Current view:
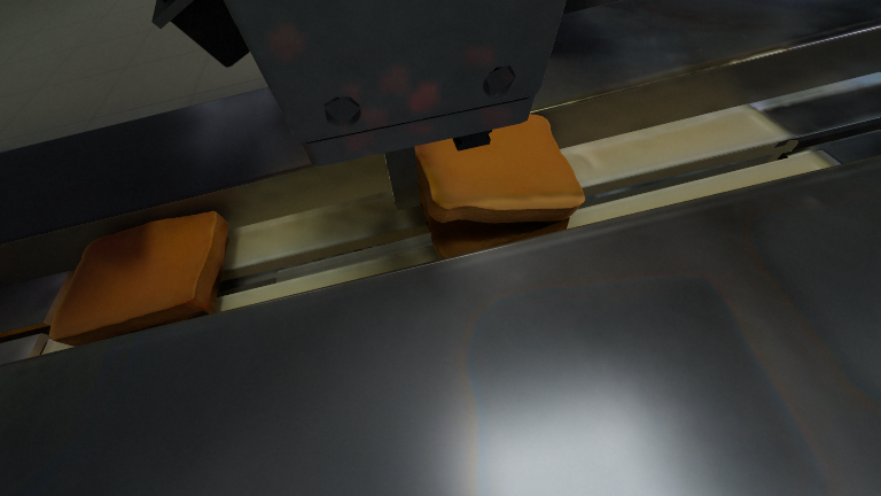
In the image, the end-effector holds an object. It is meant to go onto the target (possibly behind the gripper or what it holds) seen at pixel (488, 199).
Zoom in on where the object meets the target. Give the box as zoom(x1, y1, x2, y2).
zoom(350, 50, 600, 300)
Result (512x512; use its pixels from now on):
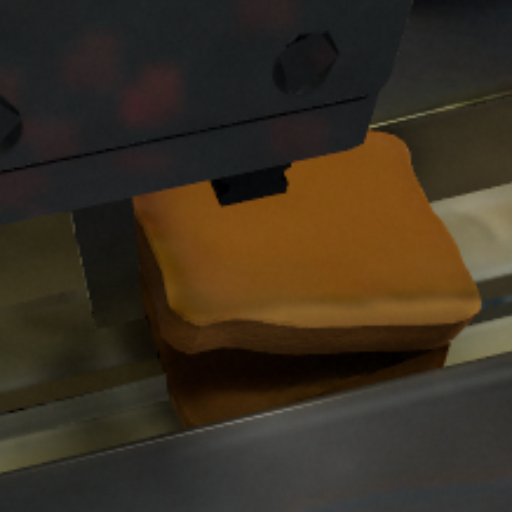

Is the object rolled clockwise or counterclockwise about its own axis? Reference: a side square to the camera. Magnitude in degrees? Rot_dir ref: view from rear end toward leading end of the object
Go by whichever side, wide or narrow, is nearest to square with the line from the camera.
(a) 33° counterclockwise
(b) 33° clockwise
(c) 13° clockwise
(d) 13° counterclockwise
a

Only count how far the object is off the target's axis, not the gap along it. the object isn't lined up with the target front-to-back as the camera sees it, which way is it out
back, away from the camera

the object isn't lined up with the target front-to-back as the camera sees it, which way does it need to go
forward, toward the camera

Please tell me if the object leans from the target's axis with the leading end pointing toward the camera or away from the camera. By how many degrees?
0°

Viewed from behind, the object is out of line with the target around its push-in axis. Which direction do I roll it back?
Counterclockwise

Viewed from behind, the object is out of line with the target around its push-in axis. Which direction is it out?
Clockwise

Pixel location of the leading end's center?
[281, 249]

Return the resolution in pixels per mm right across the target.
3.3

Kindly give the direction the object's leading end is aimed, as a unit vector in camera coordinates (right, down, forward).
[-0.20, 0.52, 0.83]

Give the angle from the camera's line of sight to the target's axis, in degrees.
42°

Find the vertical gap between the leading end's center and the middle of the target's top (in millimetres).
19.7 mm

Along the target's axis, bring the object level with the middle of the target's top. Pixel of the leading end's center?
[282, 296]

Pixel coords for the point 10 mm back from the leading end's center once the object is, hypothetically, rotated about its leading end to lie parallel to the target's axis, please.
[281, 222]

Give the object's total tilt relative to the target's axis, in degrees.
19°

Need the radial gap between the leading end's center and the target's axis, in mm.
3.6 mm
